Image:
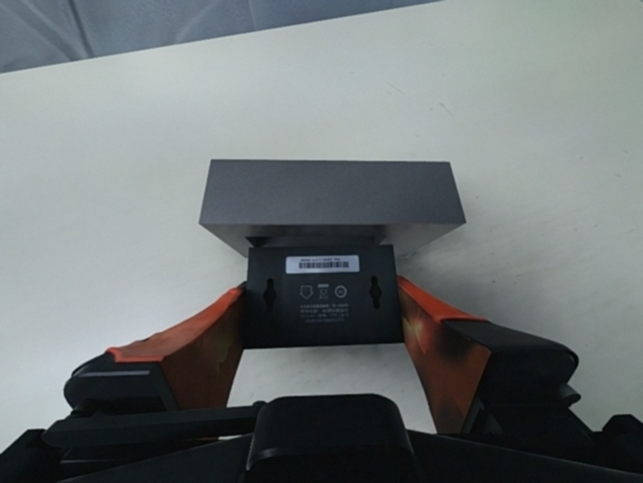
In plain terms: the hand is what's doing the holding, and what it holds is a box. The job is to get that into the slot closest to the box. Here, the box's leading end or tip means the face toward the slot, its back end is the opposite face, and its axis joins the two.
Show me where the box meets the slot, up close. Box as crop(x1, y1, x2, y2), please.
crop(140, 150, 450, 460)
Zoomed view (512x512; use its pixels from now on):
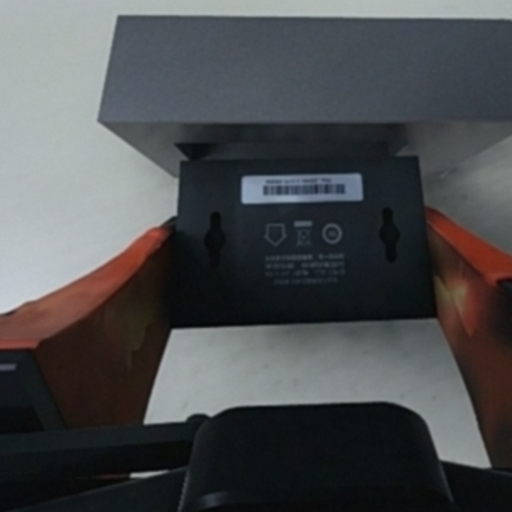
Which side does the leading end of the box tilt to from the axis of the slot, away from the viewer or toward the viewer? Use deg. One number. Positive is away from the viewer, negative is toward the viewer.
-4
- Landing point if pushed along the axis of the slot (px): x=299, y=152
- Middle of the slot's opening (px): x=292, y=152
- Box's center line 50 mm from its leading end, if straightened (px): x=303, y=310
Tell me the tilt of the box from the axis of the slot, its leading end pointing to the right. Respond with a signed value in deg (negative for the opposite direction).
0
